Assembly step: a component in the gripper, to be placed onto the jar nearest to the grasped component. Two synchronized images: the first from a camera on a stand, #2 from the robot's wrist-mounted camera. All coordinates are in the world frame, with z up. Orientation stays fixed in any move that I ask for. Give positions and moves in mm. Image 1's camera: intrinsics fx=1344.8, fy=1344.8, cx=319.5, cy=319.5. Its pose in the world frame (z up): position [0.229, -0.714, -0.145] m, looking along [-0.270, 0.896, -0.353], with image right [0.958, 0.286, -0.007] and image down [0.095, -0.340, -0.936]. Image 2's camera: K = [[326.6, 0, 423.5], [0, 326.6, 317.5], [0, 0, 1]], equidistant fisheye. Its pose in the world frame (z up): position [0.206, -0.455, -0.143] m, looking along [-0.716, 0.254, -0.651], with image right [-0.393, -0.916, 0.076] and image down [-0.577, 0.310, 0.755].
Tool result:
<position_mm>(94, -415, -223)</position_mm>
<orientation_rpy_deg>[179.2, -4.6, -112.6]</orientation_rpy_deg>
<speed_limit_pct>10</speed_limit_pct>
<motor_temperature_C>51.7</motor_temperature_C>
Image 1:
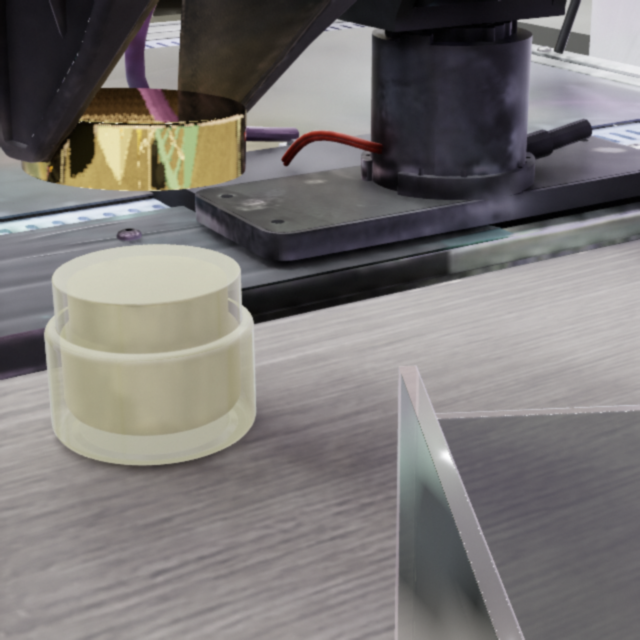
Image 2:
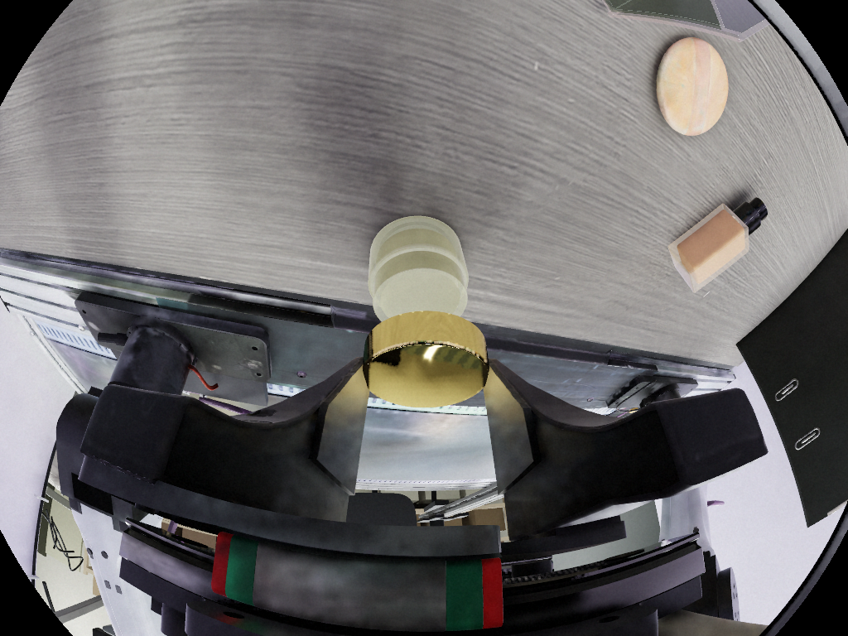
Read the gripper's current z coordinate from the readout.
-223
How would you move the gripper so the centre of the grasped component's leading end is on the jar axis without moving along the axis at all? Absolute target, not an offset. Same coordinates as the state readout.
(96, -416, -223)
